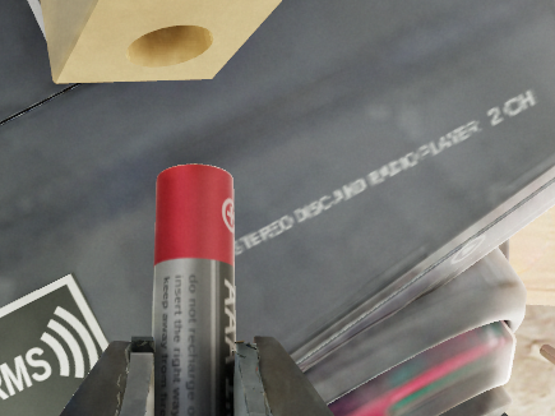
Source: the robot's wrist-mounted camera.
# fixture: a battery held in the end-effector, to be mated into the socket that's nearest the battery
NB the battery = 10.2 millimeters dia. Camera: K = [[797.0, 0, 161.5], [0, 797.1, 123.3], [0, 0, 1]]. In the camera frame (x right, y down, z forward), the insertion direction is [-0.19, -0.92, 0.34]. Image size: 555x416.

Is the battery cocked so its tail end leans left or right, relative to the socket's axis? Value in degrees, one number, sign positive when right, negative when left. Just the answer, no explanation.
-12

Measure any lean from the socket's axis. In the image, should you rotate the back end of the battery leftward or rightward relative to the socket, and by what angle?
Rightward, 12°

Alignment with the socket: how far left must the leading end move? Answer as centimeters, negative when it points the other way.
-0.02

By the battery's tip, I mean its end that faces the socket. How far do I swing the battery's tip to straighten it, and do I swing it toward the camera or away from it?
6°, toward the camera

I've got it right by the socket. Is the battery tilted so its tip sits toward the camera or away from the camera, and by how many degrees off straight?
Tip away from the camera, 6°

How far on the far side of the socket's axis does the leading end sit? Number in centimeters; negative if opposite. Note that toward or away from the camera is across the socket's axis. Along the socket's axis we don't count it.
-0.06

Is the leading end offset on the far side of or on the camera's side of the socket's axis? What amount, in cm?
0.06 cm to the camera's side
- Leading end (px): [195, 168]
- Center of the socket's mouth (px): [169, 47]
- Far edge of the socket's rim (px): [173, 64]
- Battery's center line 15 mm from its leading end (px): [194, 278]
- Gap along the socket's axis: 1.86 cm
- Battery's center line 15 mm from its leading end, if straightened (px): [219, 278]
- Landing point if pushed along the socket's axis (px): [168, 45]
